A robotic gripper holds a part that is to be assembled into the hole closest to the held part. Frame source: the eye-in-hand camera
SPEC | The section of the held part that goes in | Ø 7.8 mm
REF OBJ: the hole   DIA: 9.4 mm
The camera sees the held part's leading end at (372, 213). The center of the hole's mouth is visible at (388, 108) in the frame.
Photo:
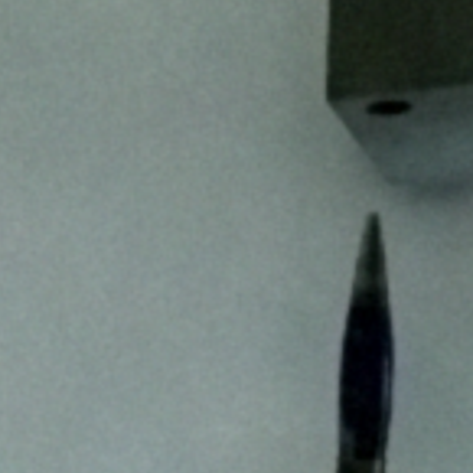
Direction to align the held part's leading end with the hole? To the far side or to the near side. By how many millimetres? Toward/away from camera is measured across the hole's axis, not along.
1.7 mm to the near side
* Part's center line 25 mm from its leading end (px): (367, 335)
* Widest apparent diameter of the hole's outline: 48 px
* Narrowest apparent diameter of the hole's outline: 15 px
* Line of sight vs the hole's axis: 73°
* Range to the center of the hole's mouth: 16.5 cm
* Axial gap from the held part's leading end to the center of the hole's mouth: 20.0 mm
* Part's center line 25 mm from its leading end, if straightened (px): (368, 335)
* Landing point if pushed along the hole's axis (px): (376, 111)
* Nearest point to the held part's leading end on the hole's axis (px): (384, 211)
